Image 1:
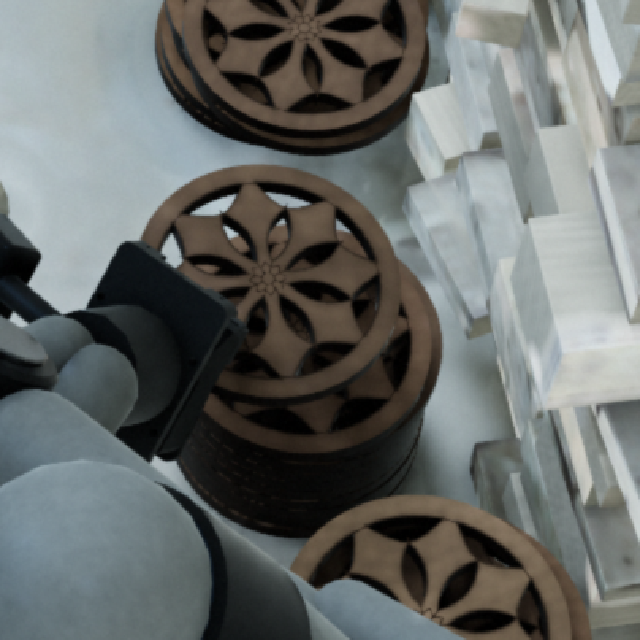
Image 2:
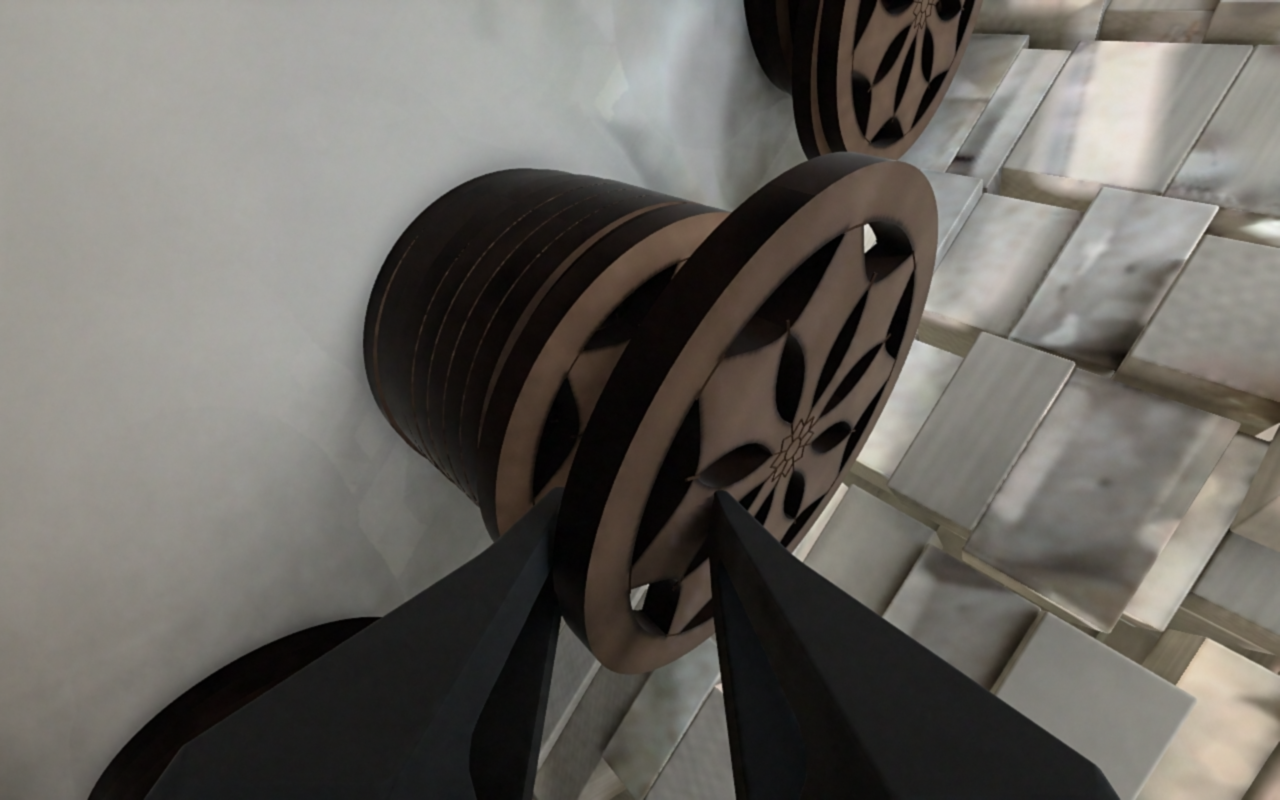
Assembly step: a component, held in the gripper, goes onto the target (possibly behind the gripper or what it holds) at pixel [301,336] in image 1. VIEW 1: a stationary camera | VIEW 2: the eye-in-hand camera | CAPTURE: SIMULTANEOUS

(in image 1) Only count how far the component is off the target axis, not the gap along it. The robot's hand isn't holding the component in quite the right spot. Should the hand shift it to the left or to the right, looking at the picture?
It should shift it to the right.
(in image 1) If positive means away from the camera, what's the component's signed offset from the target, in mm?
+3.1 mm
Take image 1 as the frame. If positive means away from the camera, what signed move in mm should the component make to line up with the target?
-3.1 mm
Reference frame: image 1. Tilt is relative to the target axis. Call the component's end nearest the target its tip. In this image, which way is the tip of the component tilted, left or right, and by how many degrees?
Left, 2 degrees
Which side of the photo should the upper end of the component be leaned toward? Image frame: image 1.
The left.
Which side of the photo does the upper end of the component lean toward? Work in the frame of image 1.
The right.
